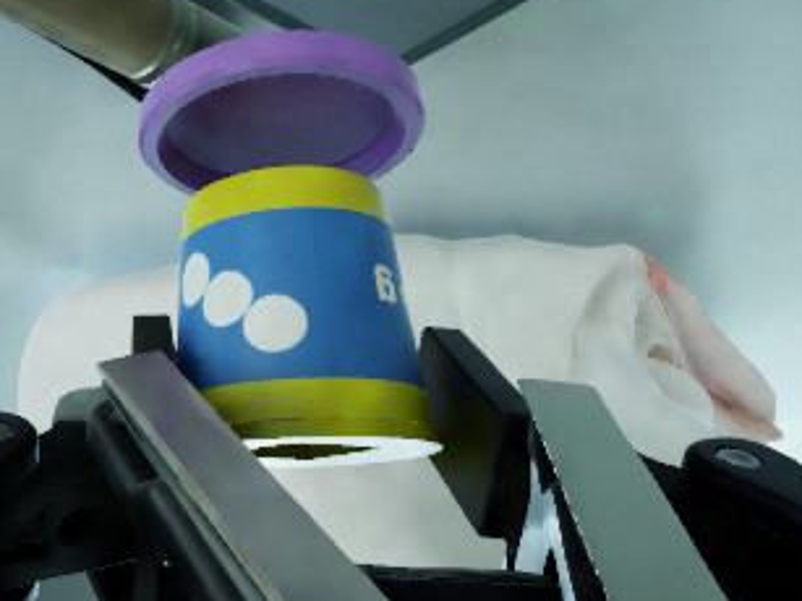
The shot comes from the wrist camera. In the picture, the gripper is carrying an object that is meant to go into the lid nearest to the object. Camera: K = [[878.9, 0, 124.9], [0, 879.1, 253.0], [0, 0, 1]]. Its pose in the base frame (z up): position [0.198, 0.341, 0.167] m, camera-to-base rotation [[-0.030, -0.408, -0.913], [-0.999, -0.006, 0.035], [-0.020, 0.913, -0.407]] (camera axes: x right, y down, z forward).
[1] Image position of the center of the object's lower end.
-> [281, 205]
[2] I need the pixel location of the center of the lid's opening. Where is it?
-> [277, 144]
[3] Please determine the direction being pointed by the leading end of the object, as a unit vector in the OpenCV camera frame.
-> [-0.01, -0.94, 0.33]
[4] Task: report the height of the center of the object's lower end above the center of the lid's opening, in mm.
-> 6.0 mm
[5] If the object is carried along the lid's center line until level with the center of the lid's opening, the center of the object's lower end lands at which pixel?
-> [279, 178]
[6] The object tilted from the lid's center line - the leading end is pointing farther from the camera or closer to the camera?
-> closer
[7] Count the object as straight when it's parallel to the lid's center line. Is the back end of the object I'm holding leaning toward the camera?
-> No.
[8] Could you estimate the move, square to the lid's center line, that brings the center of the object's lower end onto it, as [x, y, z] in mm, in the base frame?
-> [12.5, 2.0, 0.0]
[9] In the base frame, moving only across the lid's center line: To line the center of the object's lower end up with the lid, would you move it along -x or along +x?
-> +x
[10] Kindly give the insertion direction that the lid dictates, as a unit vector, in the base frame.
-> [0.00, 0.00, -1.00]
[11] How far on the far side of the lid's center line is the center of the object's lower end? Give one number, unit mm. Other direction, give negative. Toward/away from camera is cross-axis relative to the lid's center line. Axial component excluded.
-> +12.7
